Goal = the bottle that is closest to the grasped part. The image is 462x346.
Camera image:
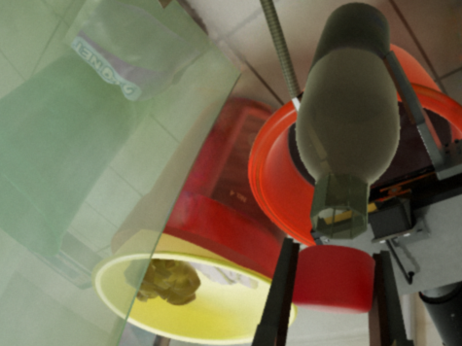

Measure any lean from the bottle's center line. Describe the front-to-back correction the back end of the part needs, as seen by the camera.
Leaning toward the camera
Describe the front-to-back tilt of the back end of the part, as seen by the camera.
Leaning away from the camera
